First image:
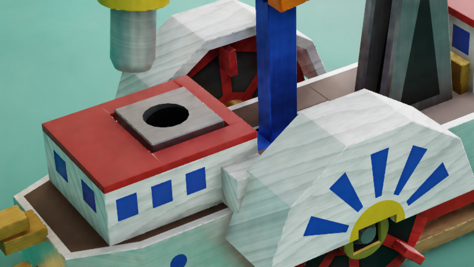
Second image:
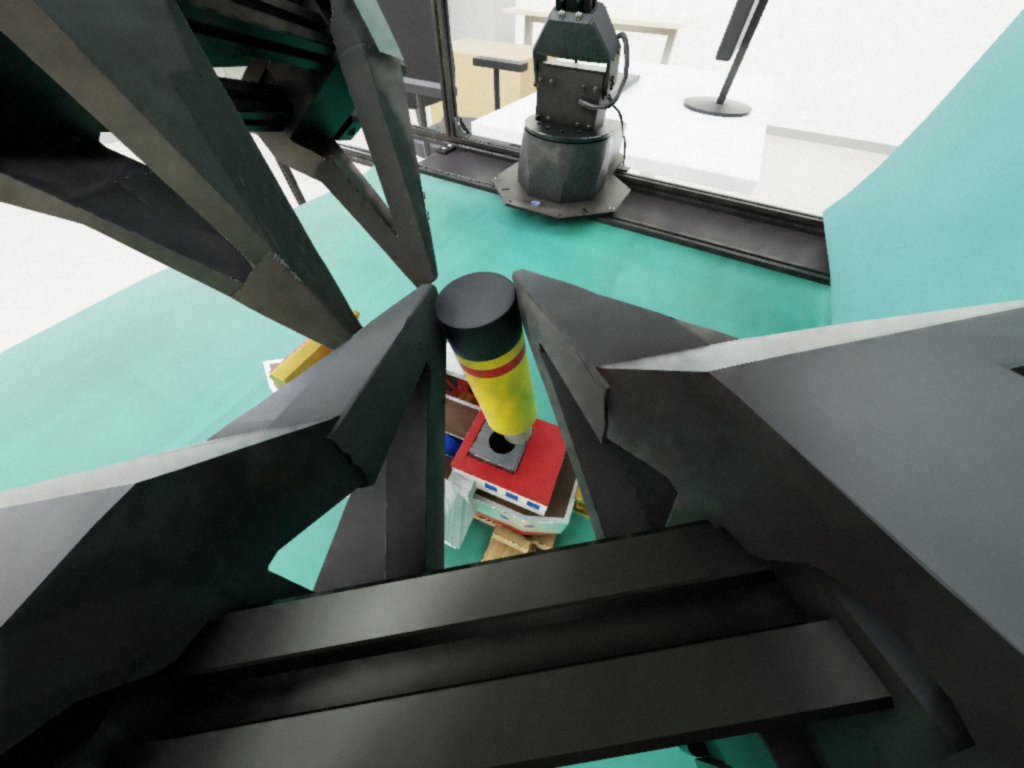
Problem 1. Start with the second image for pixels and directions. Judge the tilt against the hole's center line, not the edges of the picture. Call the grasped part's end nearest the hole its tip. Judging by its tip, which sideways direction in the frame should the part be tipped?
Left
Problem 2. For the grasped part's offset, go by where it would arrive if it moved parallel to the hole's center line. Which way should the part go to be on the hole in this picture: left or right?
left
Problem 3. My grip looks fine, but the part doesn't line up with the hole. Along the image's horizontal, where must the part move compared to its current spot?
To the left of it.
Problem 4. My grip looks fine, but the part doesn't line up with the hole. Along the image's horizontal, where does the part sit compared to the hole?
To the right of it.
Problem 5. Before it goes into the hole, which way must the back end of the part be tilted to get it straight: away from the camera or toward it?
The back end must be tilted 2° away from the camera.
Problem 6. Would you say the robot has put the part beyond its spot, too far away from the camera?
No
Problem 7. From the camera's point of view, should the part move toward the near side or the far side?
Toward the far side.
